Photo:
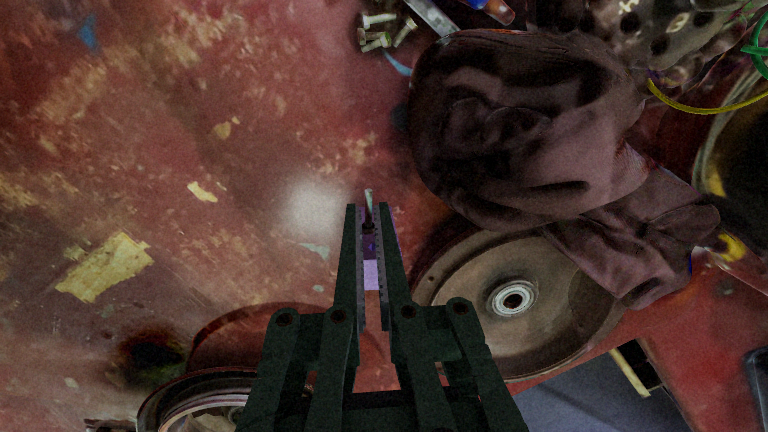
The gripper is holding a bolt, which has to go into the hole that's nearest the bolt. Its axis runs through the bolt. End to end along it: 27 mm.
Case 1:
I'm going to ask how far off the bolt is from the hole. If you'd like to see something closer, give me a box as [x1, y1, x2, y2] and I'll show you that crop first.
[300, 170, 430, 300]
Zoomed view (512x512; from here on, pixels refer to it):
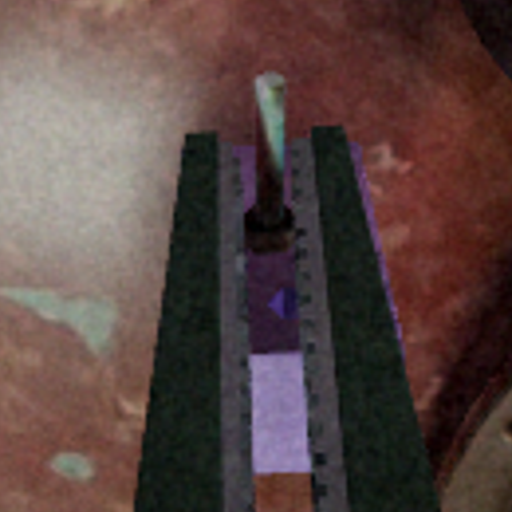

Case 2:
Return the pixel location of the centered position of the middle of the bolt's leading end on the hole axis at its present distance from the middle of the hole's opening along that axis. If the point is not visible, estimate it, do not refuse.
(299, 219)

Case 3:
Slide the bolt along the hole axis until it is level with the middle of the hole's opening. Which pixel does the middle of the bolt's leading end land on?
(271, 324)

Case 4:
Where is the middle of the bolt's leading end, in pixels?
(269, 239)

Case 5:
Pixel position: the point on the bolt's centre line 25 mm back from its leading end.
(264, 91)

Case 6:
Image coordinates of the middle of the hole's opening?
(300, 302)

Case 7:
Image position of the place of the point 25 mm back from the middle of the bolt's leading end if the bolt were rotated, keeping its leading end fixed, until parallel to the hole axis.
(265, 84)

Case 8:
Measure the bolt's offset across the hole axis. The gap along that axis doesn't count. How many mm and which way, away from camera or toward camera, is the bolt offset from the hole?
5.9 mm toward the camera.

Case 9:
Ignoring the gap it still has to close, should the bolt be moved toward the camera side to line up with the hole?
No

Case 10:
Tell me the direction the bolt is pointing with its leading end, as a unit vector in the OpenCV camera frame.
[0.00, 0.84, 0.55]

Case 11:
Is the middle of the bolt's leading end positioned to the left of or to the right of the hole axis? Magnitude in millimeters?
Left, 4.5 mm

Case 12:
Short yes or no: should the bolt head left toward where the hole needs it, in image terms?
No

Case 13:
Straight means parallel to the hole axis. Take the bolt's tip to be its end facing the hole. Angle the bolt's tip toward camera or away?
toward

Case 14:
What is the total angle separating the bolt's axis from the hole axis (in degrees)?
5 degrees
